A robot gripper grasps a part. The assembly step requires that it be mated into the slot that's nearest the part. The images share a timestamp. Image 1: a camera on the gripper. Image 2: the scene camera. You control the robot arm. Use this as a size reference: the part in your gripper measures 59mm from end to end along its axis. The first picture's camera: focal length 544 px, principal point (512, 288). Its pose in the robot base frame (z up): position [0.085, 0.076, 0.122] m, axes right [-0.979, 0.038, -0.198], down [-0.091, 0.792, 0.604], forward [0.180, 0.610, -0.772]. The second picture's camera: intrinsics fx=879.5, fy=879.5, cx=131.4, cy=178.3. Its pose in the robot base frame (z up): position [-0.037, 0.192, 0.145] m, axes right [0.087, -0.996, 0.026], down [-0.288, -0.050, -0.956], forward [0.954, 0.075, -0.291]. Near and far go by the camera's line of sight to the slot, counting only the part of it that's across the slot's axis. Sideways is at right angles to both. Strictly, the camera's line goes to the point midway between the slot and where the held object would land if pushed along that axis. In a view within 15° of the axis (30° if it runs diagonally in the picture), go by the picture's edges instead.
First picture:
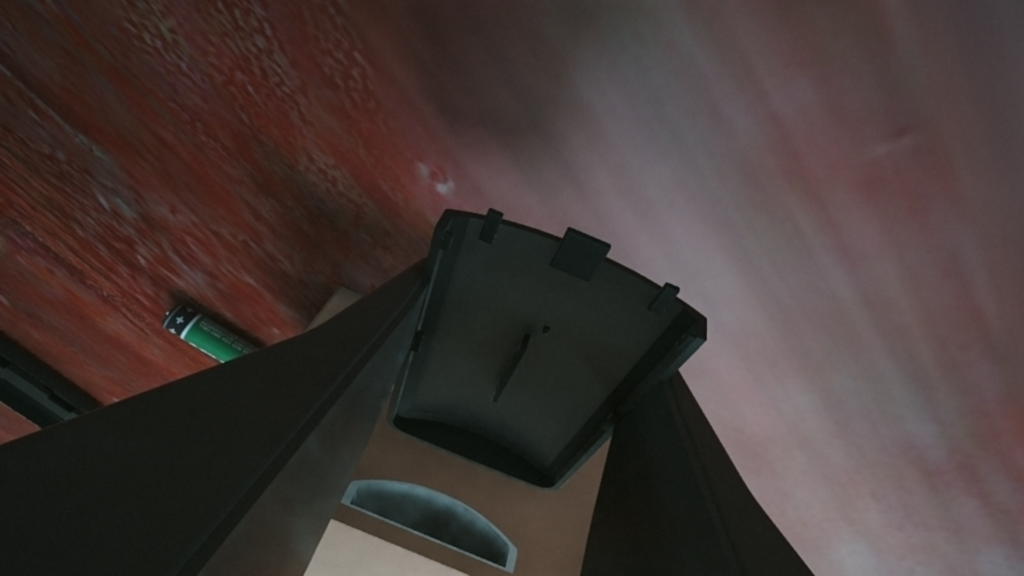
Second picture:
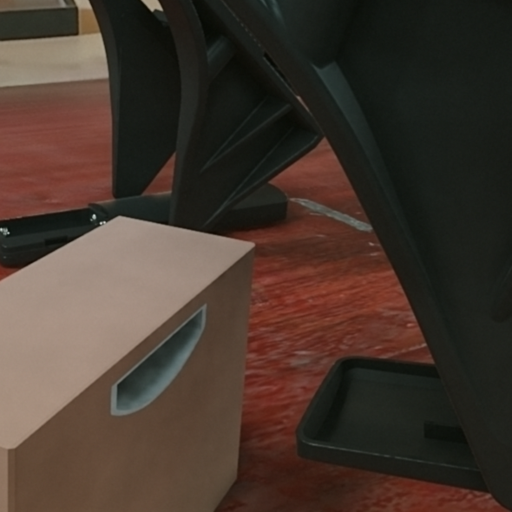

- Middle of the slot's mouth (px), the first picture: (435, 515)
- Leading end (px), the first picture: (474, 445)
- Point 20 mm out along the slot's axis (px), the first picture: (459, 475)
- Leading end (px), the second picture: (315, 411)
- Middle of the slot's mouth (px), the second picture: (162, 366)
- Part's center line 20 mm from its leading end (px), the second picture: (429, 427)
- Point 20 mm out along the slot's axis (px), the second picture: (257, 393)
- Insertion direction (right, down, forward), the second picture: [-0.89, -0.16, 0.44]
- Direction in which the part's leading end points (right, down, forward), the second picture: [-0.90, -0.03, 0.44]
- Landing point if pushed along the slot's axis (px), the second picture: (163, 368)
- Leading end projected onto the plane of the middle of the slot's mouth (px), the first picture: (435, 512)

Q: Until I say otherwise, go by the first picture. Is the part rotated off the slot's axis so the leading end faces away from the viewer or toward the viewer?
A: Away

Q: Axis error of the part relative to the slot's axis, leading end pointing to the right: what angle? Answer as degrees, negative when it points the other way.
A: 0.3

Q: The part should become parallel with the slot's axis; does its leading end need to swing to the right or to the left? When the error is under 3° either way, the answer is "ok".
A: ok

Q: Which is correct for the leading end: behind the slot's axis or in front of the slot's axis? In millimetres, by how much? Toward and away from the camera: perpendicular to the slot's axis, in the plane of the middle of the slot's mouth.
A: Behind, 0.4 mm

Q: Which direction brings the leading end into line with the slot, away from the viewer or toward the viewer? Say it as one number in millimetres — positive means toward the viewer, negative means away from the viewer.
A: 0.4

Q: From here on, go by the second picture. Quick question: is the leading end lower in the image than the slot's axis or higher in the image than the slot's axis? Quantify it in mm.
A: Lower, 0.3 mm

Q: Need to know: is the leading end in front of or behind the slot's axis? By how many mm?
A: Behind, 0.5 mm
